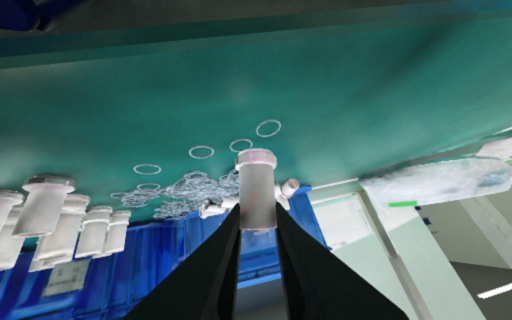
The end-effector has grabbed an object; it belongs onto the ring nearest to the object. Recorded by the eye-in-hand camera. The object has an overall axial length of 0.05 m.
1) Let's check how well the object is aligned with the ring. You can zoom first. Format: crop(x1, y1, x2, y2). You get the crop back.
crop(120, 30, 340, 250)
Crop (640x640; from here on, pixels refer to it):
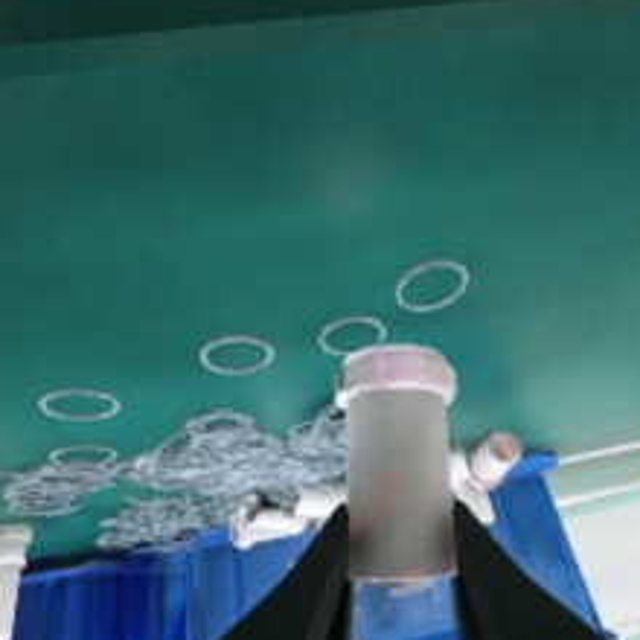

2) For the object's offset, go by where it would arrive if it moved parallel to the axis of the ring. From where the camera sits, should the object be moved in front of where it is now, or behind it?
behind

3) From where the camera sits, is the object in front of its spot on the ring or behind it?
in front

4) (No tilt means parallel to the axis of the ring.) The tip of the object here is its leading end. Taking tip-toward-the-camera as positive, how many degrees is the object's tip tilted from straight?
5 degrees

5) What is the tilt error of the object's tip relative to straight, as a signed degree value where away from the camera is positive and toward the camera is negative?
-5°

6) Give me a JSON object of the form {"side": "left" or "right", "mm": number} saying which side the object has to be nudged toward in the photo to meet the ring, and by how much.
{"side": "right", "mm": 16.1}

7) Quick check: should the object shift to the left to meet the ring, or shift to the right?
It should shift to the right.

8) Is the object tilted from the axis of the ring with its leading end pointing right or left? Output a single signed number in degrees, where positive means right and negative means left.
11
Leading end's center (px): (393, 363)
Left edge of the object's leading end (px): (343, 367)
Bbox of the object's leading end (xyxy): [341, 342, 445, 379]
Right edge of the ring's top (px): (468, 278)
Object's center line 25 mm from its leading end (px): (397, 460)
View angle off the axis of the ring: 55°
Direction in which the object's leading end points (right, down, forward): [-0.04, -0.95, 0.32]
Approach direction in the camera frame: [-0.21, -0.88, 0.43]
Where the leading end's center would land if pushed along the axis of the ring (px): (371, 268)
